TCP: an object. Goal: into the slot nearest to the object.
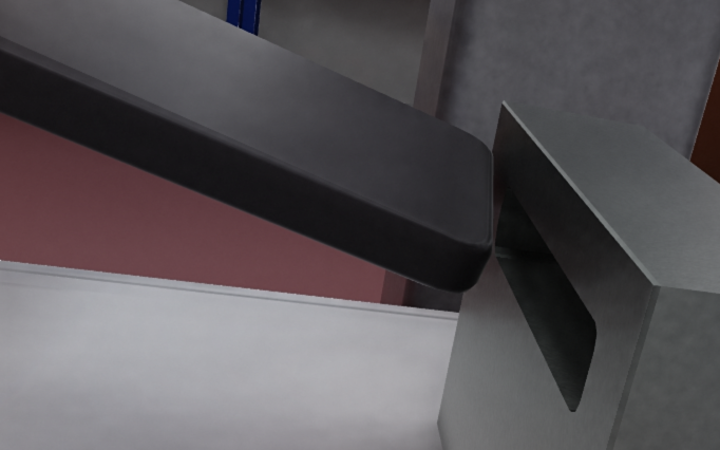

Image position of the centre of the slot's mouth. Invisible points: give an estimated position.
(534, 280)

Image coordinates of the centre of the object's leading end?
(487, 214)

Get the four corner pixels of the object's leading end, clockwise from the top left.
(496, 149), (498, 252), (475, 298), (479, 185)

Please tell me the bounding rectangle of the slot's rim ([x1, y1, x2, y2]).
[492, 181, 599, 421]

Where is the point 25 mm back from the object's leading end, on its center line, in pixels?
(381, 168)

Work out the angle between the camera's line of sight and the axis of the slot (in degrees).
74

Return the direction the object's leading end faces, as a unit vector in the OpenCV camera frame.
[0.90, 0.37, 0.24]

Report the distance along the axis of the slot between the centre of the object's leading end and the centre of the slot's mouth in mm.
7 mm

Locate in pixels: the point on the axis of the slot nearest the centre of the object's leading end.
(502, 276)

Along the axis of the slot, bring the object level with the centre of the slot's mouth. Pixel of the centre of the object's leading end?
(517, 218)

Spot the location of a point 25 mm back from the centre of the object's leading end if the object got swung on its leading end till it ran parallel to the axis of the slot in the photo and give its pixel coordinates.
(374, 197)

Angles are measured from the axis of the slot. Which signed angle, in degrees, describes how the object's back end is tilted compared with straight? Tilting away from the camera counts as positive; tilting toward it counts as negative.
+3°

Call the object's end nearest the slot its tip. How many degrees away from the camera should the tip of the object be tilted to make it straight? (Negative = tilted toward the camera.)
3°

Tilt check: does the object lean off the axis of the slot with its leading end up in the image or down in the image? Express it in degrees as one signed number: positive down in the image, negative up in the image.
15

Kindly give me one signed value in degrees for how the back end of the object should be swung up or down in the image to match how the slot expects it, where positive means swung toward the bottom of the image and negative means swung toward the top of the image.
+15°

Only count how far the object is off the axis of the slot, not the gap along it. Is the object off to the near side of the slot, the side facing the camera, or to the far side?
far

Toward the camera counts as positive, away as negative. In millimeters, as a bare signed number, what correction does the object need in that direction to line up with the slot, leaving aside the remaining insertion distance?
21

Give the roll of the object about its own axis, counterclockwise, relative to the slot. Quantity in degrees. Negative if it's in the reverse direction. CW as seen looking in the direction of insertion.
-5

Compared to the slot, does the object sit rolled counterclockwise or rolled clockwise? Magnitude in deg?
5° clockwise
